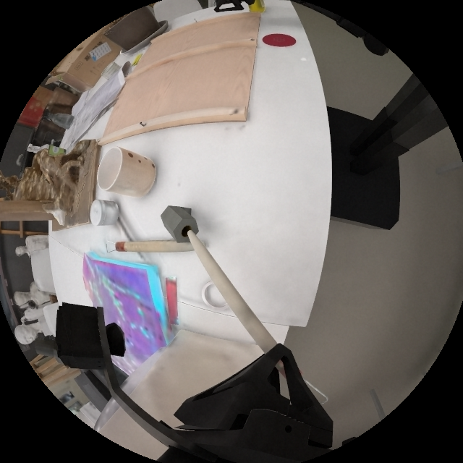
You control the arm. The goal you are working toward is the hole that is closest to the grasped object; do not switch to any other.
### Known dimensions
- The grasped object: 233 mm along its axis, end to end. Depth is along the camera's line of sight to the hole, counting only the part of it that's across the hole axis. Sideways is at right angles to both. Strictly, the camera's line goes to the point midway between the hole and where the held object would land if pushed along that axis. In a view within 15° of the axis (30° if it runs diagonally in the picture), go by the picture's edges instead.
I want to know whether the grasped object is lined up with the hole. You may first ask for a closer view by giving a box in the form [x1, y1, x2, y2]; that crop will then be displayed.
[140, 180, 240, 280]
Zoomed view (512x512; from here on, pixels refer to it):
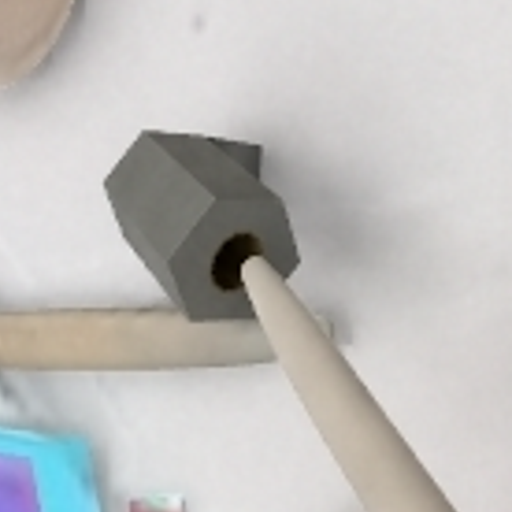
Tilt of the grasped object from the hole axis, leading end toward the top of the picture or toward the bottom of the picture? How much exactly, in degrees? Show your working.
Leading end at (250, 264)
50 mm back along its center line: (342, 408)
If it were straight, that would be at (359, 368)
The difference has a component of 40.7 px toward the bottom of the picture
At about 4.84 px/mm, that's 40.7 / 4.84 = 8.4 mm
Its back end leans asin(8.4 / 50) = 10° that way, so its leading end points toward the top of the picture
So: Up, 10°
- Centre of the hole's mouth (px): (236, 262)
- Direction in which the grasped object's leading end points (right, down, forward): [-0.54, -0.60, 0.59]
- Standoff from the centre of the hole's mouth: 6.6 mm
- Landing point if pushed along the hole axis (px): (239, 253)
